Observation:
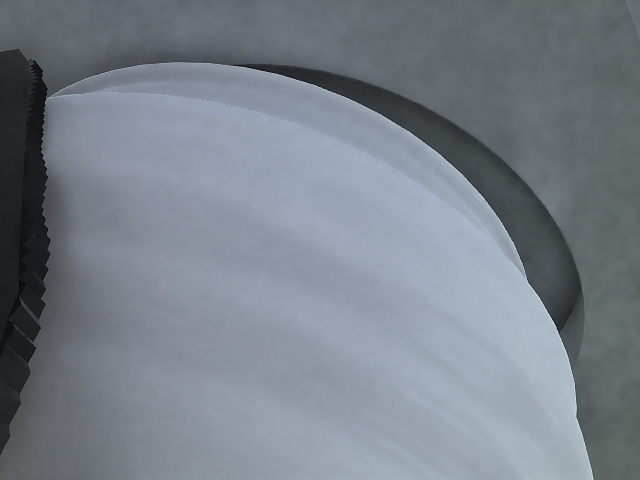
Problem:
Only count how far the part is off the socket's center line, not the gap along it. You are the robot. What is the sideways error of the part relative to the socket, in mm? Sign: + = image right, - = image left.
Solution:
-5.6 mm
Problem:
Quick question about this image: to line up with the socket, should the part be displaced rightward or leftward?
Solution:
It should be displaced rightward.
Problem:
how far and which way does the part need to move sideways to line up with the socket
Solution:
5.6 mm right
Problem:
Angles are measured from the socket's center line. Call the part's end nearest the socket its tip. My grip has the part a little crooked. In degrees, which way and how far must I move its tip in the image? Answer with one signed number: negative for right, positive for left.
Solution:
-4.5°
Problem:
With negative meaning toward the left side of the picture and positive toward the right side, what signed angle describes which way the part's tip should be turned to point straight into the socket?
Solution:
+4.5°
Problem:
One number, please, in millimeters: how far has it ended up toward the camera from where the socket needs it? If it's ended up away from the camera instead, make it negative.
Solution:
+9.7 mm
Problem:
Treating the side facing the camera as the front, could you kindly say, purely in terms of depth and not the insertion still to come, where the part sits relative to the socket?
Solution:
In front of it
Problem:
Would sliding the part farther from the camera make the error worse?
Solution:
No
